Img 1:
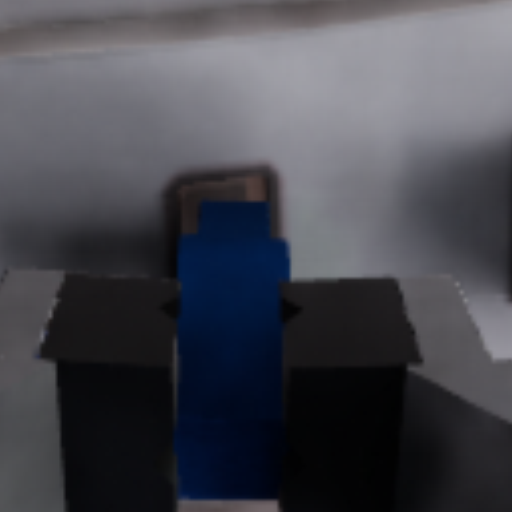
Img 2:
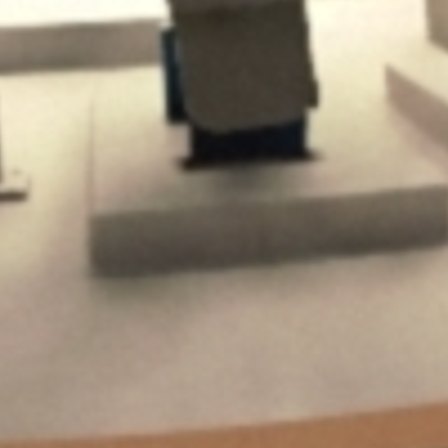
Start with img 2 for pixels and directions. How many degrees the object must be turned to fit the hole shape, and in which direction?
3° counterclockwise
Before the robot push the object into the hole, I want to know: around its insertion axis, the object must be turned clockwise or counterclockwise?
Counterclockwise
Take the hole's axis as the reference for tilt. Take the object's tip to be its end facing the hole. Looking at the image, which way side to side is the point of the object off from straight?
Left
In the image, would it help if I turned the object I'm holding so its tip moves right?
Yes
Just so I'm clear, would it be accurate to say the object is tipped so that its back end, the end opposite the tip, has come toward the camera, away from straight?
Yes
